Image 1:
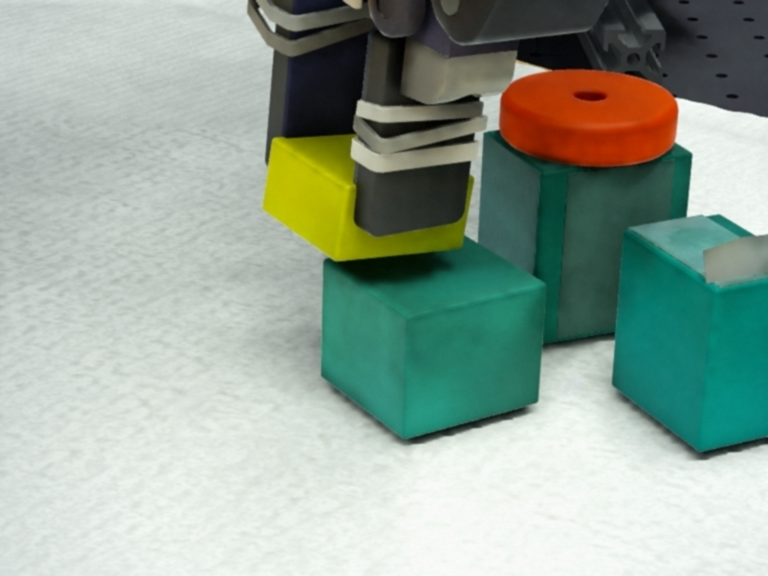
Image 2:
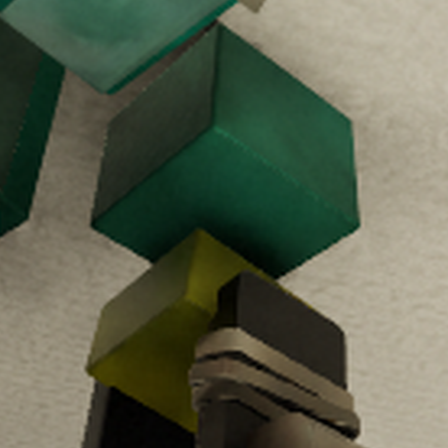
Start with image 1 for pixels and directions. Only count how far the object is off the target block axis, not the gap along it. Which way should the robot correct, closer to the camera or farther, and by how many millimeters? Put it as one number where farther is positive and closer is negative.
-4.5 mm
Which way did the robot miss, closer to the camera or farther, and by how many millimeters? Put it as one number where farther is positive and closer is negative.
+4.5 mm
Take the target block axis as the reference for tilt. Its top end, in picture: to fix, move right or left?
left
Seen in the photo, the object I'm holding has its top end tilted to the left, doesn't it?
No
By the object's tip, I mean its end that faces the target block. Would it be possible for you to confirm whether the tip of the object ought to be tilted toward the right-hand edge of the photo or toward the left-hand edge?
It ought to be tilted toward the right-hand edge.
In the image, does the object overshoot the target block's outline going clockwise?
No.
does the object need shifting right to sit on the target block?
yes
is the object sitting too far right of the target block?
no
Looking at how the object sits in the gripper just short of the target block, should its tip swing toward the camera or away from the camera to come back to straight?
Its tip should swing 2° away from the camera.
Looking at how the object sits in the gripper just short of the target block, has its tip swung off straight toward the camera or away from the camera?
Its tip has swung 2° toward the camera.
